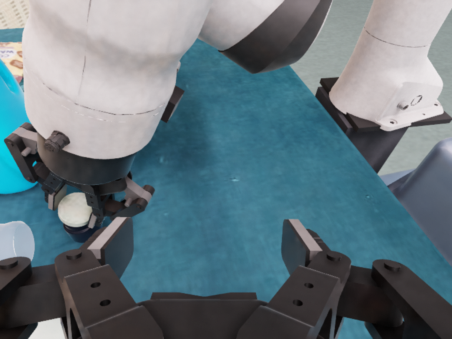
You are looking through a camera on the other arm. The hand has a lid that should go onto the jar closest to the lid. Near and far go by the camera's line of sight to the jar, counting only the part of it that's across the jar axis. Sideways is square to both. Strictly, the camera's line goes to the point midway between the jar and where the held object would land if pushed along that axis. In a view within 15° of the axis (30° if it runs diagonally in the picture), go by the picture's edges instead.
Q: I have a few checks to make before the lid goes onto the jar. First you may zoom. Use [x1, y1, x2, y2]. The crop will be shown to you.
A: [20, 170, 120, 270]
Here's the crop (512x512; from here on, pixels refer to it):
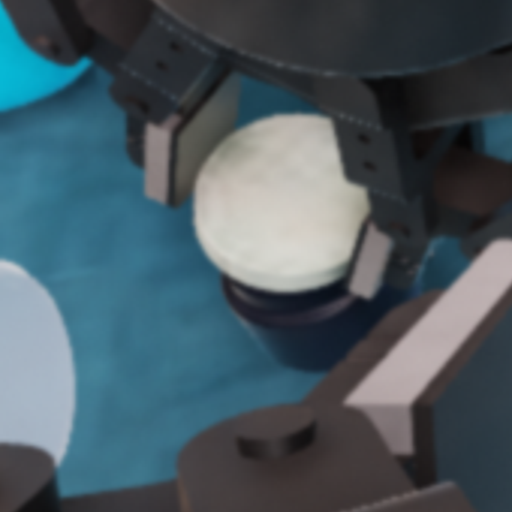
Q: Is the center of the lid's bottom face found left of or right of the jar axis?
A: Right
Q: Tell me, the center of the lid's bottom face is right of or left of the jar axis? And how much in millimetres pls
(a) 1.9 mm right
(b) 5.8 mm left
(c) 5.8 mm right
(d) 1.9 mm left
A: a
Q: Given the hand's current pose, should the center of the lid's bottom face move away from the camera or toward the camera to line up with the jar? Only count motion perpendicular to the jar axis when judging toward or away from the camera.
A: Away
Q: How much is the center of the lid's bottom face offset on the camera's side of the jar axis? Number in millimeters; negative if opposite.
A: 2.5
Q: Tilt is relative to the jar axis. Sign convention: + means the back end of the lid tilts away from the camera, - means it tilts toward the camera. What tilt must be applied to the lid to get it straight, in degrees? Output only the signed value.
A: +21.1
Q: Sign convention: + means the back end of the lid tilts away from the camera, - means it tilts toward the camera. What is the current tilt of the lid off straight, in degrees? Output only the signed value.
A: -21.1
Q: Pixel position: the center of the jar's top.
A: (295, 230)
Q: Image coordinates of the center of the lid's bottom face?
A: (293, 209)
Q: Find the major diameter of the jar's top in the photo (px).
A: 163 px
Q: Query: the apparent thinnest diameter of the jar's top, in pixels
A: 111 px
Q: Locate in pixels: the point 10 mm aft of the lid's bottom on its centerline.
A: (296, 192)
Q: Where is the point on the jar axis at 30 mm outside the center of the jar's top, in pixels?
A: (249, 156)
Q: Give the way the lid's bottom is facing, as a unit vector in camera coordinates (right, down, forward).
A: [-0.44, 0.50, 0.74]
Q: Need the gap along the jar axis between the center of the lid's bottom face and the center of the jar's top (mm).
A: 9.8 mm
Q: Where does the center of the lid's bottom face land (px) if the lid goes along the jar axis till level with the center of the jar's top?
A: (307, 232)
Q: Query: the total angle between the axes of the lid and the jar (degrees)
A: 24.6°
